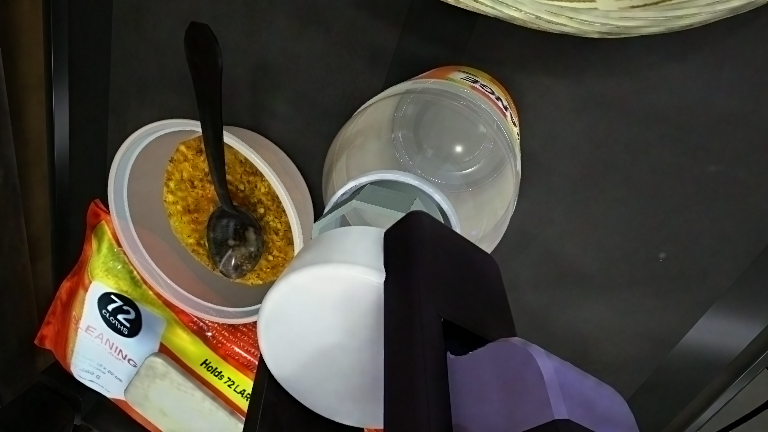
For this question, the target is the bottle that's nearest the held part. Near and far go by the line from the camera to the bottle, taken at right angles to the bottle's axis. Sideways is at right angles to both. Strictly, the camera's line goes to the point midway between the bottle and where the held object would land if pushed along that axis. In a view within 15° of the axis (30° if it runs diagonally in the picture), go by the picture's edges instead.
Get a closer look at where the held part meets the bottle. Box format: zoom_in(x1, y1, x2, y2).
zoom_in(180, 102, 510, 432)
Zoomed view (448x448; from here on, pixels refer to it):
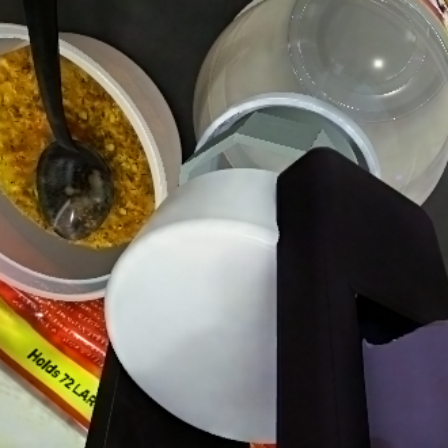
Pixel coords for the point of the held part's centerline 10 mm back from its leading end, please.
[238, 323]
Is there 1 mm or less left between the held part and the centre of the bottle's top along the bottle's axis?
No
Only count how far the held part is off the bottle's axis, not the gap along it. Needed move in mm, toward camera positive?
1 mm
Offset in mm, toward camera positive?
-1 mm
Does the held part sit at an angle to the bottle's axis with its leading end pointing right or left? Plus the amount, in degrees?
Left, 3°
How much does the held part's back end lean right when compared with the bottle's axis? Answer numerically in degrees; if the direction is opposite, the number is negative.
3
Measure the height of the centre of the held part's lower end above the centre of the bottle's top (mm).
9 mm
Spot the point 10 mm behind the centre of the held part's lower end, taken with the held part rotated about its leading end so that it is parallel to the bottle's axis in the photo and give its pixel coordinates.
[235, 321]
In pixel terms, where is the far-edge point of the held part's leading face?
[213, 351]
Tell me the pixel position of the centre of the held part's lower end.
[259, 276]
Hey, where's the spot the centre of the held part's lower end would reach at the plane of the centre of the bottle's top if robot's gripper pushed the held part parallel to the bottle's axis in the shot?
[277, 242]
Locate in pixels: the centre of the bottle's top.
[256, 221]
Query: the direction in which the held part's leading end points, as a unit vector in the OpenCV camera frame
[0.23, -0.41, 0.88]
